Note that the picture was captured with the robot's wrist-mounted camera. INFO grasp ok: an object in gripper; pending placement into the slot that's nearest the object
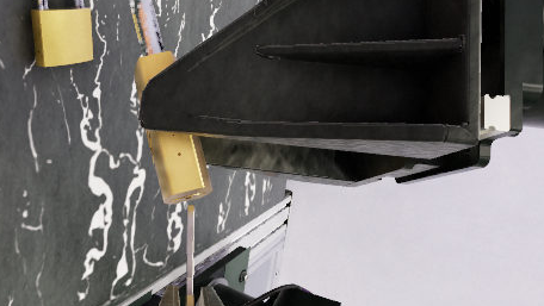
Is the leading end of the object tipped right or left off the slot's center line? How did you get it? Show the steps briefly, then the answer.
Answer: Leading end at (190, 205)
20 mm back along its center line: (189, 275)
If it were straight, that would be at (207, 272)
The difference has a component of 17.8 px left
At about 3.49 px/mm, that's 17.8 / 3.49 = 5.1 mm
Its tail end leans asin(5.1 / 20) = 15° that way, so its leading end points right
Answer: right
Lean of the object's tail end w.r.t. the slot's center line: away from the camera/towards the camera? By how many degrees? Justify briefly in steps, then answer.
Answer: If it were straight, the object would be seen about 88° from end-on
It's seen about 85° from end-on
Its tail end leans 88 - 85 = 3° towards the camera, so its leading end points away from the camera
Answer: 3° towards
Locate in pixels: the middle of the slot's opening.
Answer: (188, 197)
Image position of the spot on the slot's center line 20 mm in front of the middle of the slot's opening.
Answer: (204, 260)
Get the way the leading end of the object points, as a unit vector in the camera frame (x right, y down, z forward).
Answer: [0.01, -0.99, 0.17]
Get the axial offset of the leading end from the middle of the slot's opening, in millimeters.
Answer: 2.9
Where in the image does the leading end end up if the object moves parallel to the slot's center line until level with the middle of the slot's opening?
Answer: (188, 196)
